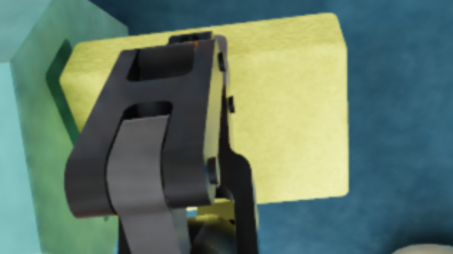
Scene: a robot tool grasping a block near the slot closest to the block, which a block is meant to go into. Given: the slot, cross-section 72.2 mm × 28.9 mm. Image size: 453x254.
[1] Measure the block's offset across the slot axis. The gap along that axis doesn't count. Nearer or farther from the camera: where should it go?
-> nearer
